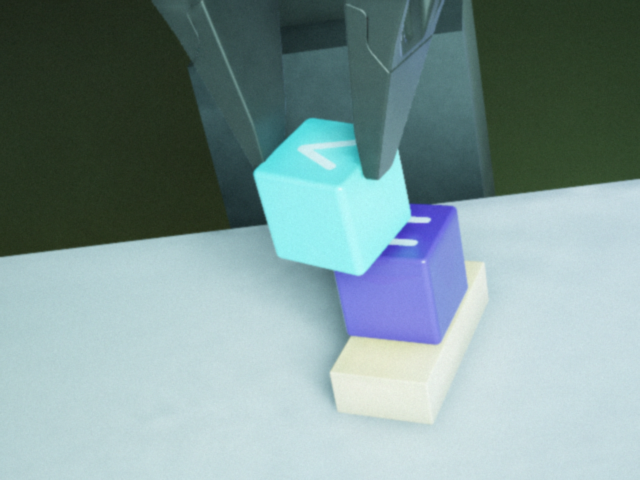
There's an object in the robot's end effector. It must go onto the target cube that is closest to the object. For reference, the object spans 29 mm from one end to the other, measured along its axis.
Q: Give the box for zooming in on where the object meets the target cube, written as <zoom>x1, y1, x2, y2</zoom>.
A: <zoom>210, 20, 560, 370</zoom>
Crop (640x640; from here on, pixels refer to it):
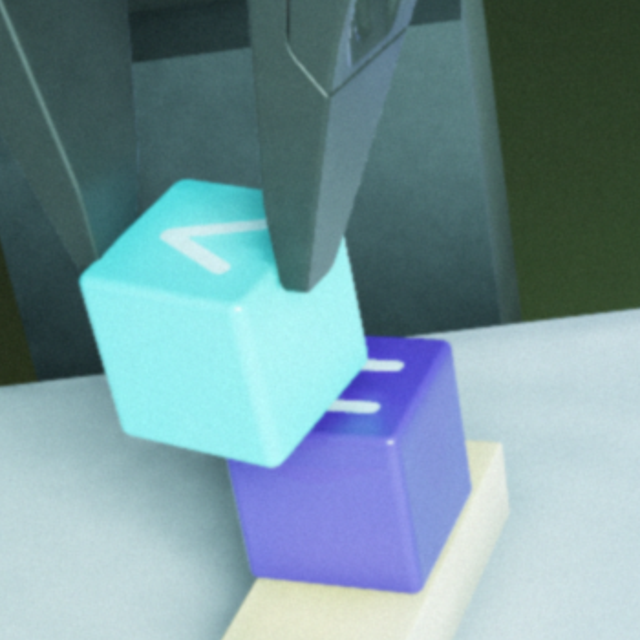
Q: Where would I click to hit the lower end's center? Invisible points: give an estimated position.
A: (246, 398)
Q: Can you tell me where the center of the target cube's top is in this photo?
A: (335, 381)
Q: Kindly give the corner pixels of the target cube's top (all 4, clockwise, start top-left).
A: (281, 327), (454, 336), (395, 441), (213, 427)
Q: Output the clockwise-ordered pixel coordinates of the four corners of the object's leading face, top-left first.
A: (217, 329), (374, 359), (278, 474), (117, 436)
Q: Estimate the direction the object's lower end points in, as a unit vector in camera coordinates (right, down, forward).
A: [0.21, 0.79, 0.58]
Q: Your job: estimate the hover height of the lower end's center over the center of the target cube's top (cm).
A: 0.2
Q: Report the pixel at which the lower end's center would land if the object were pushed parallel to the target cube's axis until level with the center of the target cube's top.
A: (248, 408)
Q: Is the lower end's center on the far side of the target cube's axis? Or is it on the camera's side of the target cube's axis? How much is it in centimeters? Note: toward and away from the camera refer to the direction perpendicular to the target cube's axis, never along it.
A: 0.3 cm to the camera's side
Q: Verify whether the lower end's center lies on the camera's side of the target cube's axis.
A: Yes
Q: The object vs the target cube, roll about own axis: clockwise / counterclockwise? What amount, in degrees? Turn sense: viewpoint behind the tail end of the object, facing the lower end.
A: 11° clockwise
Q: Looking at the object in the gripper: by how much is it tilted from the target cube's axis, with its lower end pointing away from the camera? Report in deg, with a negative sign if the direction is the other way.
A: 4
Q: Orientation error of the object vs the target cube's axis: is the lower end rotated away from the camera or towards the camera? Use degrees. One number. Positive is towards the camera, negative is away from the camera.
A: -4
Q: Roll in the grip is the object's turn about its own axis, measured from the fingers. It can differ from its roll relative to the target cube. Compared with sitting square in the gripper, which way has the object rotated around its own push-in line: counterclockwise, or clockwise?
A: It has rotated clockwise, by 8 degrees.
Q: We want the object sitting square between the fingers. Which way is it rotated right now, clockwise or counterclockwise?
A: Right now it's rotated clockwise, by 8°.
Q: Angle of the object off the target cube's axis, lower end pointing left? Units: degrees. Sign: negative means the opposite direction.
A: -2
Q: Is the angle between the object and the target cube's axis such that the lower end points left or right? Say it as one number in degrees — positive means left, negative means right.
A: -2
